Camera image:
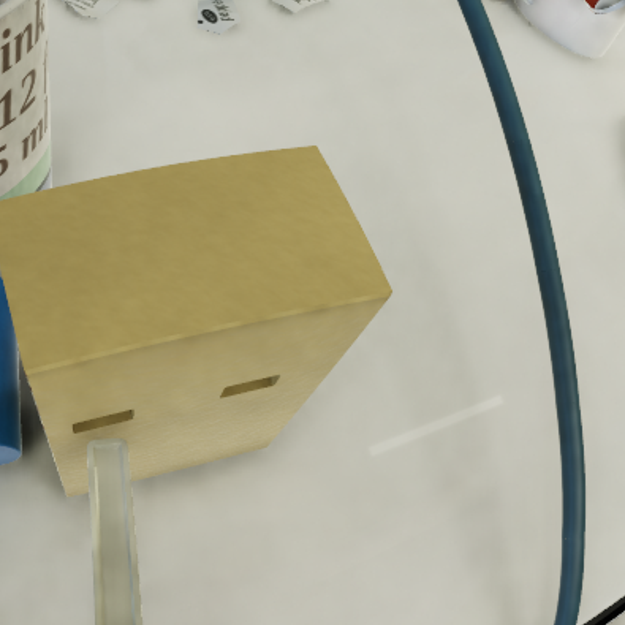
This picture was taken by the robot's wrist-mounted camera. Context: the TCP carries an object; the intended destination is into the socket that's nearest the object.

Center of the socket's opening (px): (103, 421)
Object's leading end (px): (107, 440)
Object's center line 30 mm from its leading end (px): (115, 569)
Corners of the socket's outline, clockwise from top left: (71, 424), (134, 408), (133, 419), (73, 434)
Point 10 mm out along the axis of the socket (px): (114, 463)
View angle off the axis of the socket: 72.2°
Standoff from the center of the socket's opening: 3.1 mm
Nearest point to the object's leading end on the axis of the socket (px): (106, 434)
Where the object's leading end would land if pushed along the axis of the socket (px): (103, 428)
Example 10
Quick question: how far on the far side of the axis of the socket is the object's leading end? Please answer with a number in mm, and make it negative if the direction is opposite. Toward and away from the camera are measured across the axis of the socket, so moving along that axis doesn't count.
4.8
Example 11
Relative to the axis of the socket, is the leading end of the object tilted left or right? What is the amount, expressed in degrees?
Right, 10.6°
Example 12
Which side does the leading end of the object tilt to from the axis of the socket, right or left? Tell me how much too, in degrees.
Right, 10.6°
